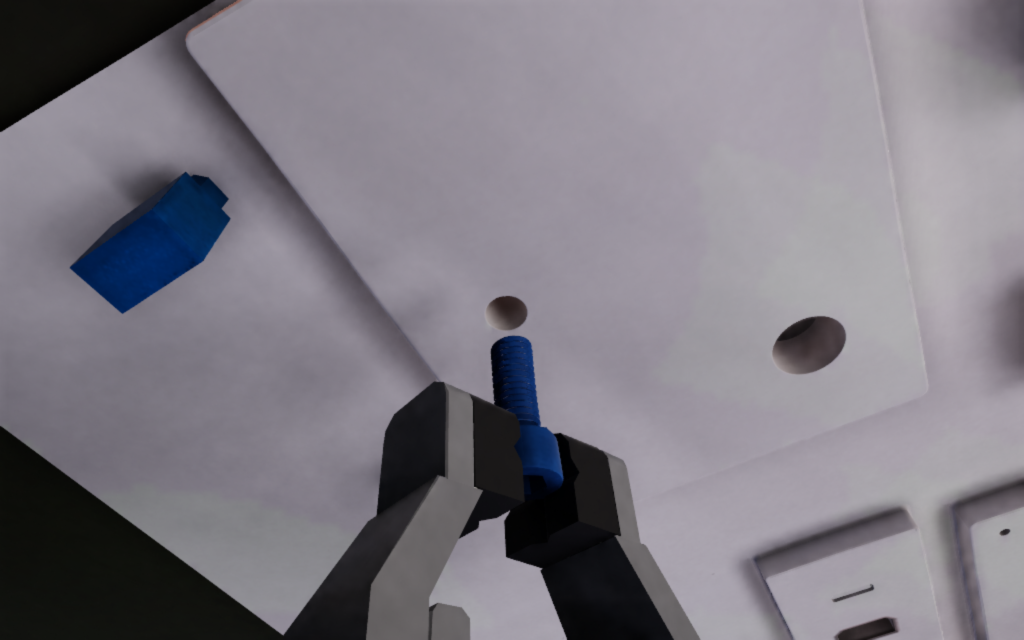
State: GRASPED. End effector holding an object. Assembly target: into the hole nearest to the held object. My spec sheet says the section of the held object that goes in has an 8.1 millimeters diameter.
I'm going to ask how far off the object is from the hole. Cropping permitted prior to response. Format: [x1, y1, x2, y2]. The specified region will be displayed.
[290, 130, 630, 470]
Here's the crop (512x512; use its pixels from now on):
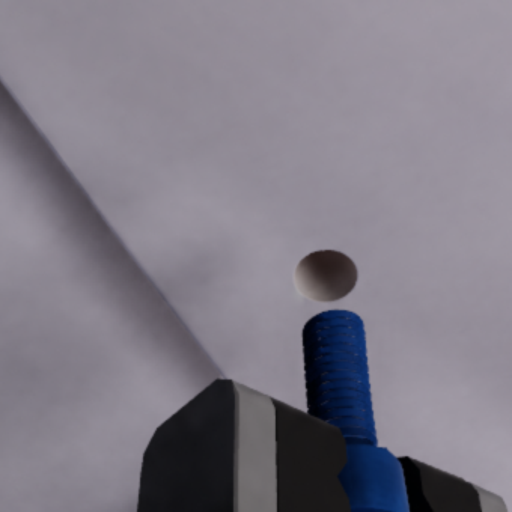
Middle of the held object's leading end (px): [333, 328]
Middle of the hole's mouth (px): [325, 276]
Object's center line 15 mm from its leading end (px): [342, 431]
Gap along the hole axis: 21 mm
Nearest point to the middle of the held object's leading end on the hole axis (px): [335, 369]
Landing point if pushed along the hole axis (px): [323, 238]
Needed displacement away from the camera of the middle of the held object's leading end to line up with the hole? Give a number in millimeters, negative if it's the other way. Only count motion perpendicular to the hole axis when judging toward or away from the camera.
7
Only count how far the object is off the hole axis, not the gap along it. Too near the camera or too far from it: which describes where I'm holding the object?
Too near the camera.
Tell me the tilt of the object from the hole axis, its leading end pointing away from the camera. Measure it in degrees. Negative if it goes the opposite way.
-16
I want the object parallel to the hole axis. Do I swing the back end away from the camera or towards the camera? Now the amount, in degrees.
16° towards
